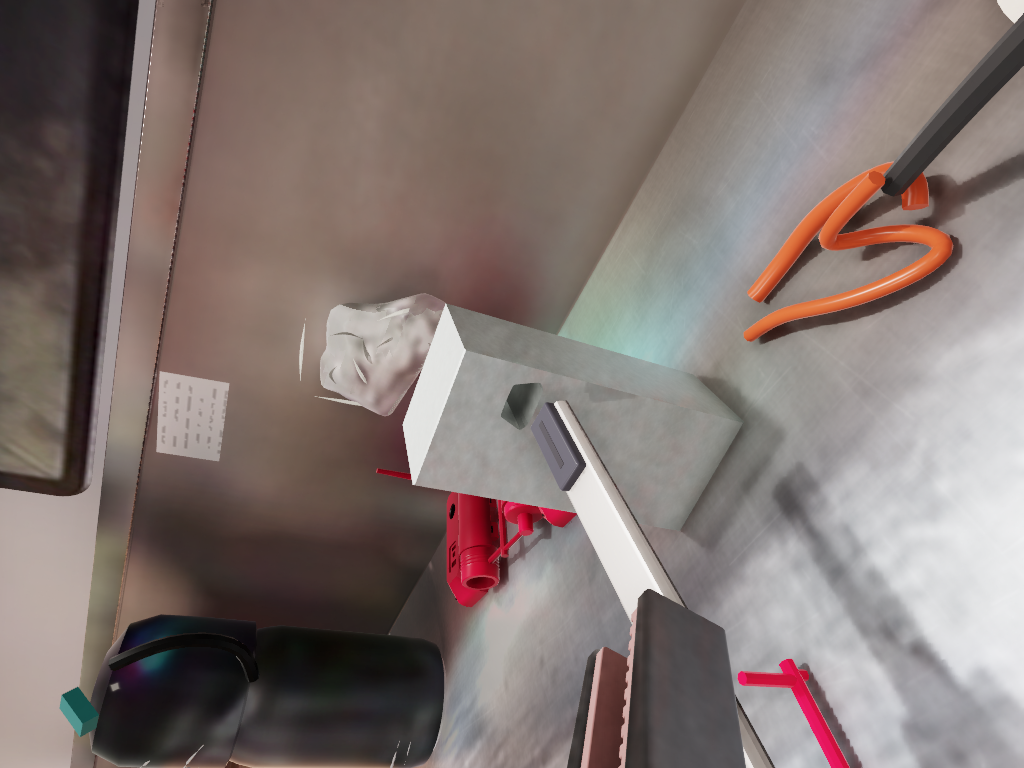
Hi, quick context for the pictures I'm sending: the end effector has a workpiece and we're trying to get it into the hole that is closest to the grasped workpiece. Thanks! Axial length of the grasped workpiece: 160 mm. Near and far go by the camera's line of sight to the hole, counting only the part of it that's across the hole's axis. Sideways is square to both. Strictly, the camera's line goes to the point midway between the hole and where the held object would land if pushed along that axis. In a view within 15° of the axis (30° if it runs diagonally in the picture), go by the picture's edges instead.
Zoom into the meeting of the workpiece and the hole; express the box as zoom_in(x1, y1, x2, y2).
zoom_in(320, 250, 630, 560)
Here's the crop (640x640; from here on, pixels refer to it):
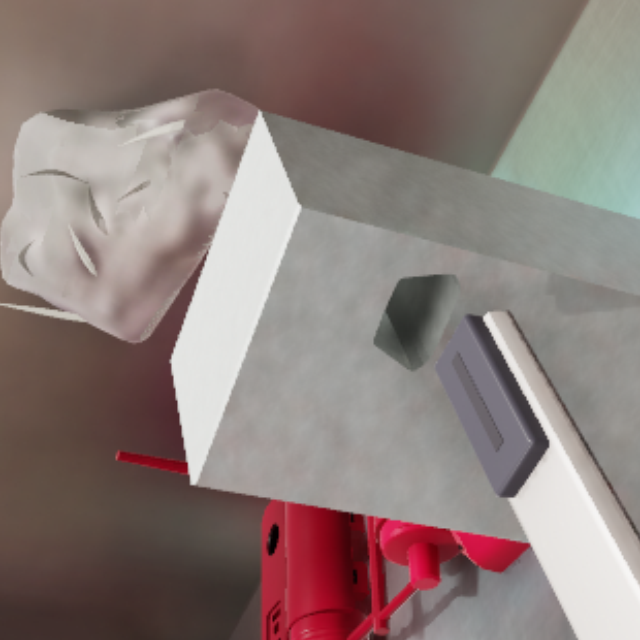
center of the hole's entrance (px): [415, 319]
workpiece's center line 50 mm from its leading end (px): [603, 599]
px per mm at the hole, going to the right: 6.0
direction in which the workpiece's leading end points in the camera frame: [-0.31, -0.64, 0.70]
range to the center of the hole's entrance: 22.0 cm
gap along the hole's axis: 14 mm
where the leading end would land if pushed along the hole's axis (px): [445, 301]
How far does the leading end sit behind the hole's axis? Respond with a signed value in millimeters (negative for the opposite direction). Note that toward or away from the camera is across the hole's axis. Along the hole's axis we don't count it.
0
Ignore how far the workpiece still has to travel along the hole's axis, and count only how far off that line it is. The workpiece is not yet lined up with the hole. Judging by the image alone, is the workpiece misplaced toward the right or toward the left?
Toward the right
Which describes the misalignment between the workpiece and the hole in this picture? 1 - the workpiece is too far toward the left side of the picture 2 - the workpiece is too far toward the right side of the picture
2
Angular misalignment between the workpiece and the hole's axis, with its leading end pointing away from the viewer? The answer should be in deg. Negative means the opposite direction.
-14
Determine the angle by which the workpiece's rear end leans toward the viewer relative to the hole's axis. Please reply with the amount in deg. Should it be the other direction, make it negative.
-14
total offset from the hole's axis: 6 mm
